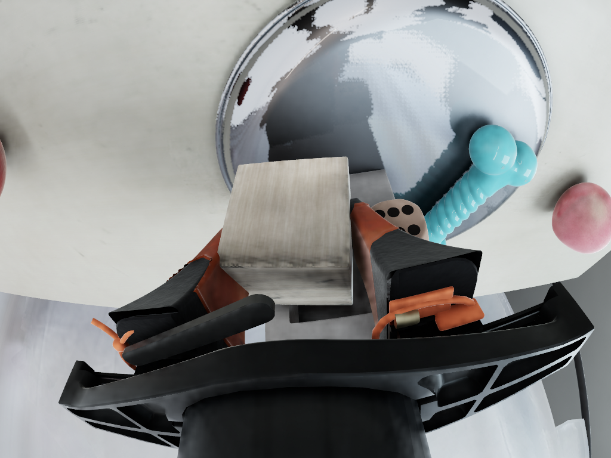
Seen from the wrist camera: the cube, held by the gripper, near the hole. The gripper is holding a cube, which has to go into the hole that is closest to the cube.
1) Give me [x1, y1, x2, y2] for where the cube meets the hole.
[220, 150, 470, 400]
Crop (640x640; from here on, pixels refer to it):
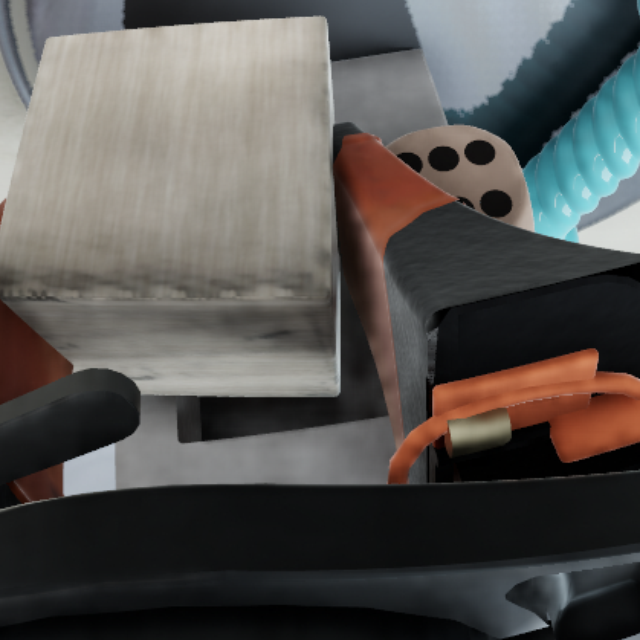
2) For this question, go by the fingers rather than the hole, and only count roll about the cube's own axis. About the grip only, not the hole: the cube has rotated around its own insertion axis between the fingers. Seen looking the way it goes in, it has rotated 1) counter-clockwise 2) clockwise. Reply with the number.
2
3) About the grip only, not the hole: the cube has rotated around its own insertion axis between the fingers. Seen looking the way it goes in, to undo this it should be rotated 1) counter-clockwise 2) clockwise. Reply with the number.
1
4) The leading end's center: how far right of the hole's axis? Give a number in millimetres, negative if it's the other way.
-13.6
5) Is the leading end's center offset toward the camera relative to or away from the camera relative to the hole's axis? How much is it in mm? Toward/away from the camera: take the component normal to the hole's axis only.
Away, 8.2 mm
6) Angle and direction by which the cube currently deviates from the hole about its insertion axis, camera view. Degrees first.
8° clockwise
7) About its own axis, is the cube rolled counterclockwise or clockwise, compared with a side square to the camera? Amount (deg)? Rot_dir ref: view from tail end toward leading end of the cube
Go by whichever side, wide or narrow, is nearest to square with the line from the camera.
Clockwise, 24 deg
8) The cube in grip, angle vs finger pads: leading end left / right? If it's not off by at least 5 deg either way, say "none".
none
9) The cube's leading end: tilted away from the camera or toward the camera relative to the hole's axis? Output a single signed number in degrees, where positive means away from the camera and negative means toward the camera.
+4
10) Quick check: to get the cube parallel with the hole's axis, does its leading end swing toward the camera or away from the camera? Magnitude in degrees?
Toward, 4 deg
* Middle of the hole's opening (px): [297, 304]
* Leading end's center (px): [219, 279]
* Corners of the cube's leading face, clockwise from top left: [119, 180], [338, 172], [339, 397], [90, 393]
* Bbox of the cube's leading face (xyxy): [90, 172, 339, 397]
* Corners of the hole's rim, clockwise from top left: [169, 218], [398, 181], [449, 405], [178, 444]
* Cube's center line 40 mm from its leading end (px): [176, 172]
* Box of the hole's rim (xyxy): [169, 181, 449, 444]
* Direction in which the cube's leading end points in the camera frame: [0.17, 0.50, 0.85]
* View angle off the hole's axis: 27 deg
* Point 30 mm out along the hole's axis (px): [281, 223]
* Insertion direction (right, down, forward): [0.18, 0.57, 0.80]
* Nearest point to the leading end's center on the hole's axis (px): [295, 294]
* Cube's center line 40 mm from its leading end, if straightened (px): [173, 157]
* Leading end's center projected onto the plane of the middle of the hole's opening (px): [223, 289]
